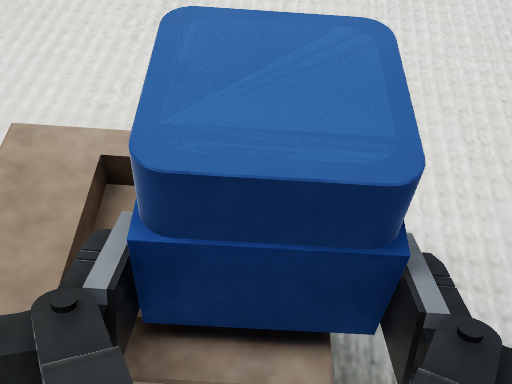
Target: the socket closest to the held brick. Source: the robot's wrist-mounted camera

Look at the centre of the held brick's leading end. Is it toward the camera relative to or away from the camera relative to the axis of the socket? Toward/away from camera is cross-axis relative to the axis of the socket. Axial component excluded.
toward

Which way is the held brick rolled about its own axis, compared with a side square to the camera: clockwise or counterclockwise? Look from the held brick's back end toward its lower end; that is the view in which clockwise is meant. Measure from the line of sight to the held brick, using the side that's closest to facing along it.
counterclockwise

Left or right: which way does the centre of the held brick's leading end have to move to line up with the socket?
left

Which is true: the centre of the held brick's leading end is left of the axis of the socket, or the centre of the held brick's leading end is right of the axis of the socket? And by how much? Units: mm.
26.7 mm right

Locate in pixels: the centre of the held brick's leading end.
(262,235)

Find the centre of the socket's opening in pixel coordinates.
(177,229)

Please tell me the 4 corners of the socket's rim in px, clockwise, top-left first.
(100,154), (276,166), (274,324), (50,311)

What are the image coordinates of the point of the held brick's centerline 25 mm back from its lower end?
(268,180)

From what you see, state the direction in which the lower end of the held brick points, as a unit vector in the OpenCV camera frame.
[-0.06, 0.66, 0.75]

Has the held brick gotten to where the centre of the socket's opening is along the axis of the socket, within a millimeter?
no

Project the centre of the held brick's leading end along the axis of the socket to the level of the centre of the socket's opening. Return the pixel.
(260,250)
